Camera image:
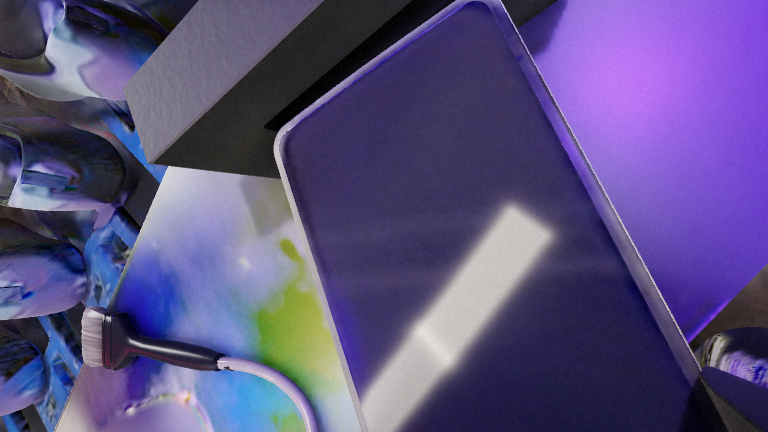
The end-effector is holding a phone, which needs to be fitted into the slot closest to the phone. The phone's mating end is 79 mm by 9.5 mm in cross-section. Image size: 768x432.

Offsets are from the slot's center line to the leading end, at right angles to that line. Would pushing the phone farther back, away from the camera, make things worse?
Yes

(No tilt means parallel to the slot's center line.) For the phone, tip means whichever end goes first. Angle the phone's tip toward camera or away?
toward

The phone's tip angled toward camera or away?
away

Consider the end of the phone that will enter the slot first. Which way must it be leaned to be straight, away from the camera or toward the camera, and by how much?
Toward the camera, 2°

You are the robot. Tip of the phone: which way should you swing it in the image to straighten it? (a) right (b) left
b

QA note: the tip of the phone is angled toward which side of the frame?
Right

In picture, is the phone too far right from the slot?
No
